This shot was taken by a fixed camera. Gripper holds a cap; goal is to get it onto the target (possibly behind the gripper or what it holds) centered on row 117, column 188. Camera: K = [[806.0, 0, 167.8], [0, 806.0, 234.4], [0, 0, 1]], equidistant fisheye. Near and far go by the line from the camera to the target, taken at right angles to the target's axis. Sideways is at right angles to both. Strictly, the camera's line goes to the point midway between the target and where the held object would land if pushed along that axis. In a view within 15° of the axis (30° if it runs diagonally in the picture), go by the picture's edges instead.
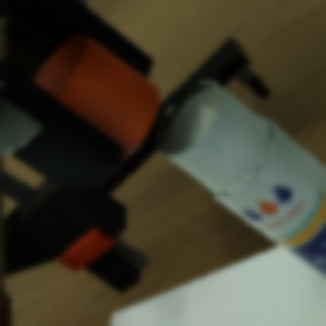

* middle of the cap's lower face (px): (126, 127)
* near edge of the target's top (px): (207, 130)
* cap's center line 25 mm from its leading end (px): (53, 76)
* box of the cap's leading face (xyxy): [93, 84, 160, 171]
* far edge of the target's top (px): (171, 106)
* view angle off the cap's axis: 67 degrees
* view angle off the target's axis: 61 degrees
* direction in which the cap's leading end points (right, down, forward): [0.73, 0.47, 0.50]
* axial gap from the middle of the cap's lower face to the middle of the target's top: 10.3 mm
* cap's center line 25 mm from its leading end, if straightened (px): (54, 76)
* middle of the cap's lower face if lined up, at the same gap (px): (161, 96)
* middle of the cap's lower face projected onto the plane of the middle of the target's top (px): (153, 146)
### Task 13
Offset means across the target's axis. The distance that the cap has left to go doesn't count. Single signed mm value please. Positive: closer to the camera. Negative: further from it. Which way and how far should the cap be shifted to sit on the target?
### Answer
6.3
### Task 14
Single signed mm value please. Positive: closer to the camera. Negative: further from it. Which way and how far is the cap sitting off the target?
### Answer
-6.3
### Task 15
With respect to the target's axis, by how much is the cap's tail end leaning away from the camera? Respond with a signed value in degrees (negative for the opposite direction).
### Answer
2
